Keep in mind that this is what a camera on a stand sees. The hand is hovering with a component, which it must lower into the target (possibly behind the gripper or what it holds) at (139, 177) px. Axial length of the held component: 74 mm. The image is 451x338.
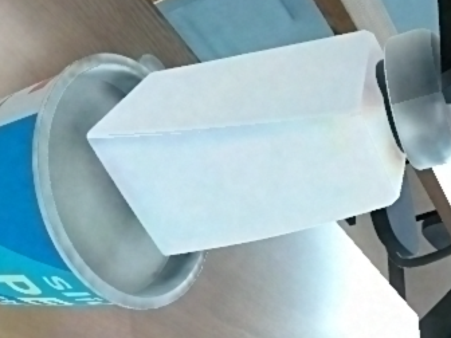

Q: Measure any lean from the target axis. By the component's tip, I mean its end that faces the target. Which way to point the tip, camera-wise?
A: Toward the camera.
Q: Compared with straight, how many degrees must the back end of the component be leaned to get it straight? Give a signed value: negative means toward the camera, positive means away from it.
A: +4°
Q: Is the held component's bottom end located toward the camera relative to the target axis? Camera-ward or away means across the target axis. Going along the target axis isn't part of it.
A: no
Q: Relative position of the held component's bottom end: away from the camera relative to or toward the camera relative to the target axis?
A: away
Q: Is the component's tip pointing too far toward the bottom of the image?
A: No
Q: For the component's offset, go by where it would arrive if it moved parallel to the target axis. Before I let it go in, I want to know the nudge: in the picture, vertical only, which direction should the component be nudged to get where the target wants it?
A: Down
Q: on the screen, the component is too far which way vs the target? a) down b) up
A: b
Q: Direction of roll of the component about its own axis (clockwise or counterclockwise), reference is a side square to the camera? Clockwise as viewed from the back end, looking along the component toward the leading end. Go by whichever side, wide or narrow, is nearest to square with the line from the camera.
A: counterclockwise
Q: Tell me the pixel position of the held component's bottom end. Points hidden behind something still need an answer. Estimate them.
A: (156, 159)
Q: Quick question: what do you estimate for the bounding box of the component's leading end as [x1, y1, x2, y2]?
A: [82, 65, 212, 257]
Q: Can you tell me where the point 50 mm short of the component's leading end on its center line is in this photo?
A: (347, 121)
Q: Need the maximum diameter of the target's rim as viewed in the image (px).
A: 237 px
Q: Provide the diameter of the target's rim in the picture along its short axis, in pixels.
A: 150 px
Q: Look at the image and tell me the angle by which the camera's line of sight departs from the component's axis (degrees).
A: 51°
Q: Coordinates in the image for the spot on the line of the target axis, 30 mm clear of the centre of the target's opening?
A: (243, 149)
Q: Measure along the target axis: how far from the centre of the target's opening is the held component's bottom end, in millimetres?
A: 5.3 mm
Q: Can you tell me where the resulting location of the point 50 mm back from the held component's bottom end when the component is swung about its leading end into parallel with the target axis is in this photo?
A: (346, 99)
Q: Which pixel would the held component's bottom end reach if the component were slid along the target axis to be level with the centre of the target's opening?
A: (139, 163)
